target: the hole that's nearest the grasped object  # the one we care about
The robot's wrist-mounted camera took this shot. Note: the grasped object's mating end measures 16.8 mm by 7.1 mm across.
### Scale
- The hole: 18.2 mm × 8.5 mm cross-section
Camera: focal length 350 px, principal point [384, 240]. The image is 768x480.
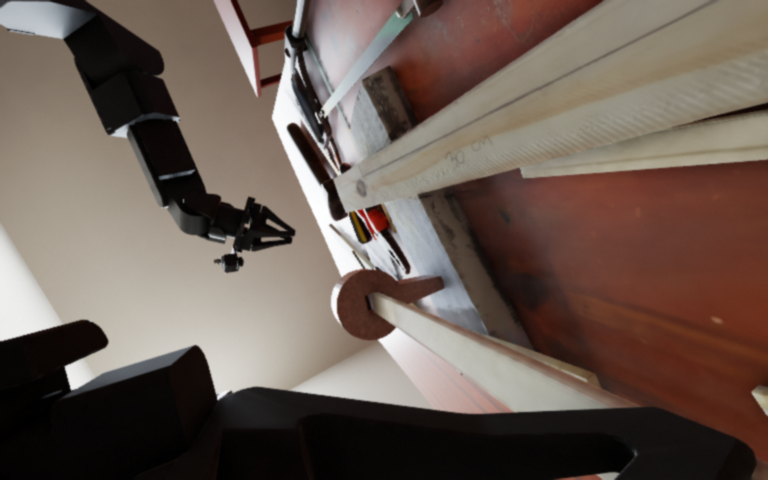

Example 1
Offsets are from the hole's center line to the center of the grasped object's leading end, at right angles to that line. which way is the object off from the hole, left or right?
right

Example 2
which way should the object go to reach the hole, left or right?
left

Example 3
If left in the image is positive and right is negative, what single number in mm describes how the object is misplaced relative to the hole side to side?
-4 mm

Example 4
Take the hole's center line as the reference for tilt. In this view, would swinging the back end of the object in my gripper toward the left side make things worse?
Yes

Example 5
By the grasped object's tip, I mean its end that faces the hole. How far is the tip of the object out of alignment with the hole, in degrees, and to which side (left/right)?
1.8 degrees, right

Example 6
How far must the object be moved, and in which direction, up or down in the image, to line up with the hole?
2 mm down

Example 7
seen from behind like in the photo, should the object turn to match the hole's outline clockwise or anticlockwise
anticlockwise
